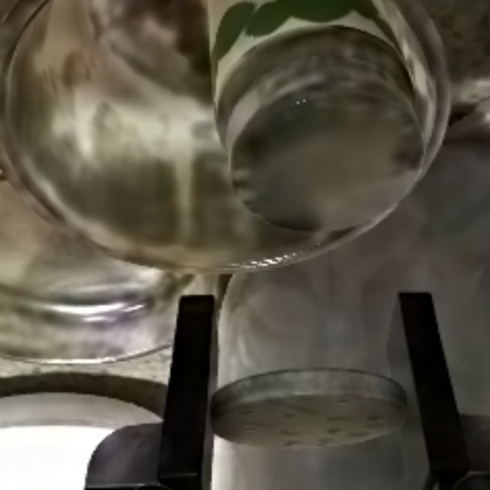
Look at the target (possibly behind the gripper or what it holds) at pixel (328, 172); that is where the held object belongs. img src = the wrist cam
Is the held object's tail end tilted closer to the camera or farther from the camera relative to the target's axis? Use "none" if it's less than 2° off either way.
Farther
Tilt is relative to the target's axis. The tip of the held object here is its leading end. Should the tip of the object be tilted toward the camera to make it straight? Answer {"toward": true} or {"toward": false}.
{"toward": false}
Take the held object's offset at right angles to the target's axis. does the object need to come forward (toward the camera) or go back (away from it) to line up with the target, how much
forward, 27.0 mm
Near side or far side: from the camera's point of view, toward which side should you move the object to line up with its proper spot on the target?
Near side
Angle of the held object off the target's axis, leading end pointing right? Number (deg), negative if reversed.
5
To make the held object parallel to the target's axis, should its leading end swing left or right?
Left
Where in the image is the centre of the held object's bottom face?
[307, 399]
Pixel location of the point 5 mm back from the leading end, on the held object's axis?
[308, 425]
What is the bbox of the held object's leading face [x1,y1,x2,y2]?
[208, 365, 405, 425]
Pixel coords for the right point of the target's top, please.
[426, 155]
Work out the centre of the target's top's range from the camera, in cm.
13.3 cm
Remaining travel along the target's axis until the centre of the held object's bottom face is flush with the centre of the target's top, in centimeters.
3.45 cm
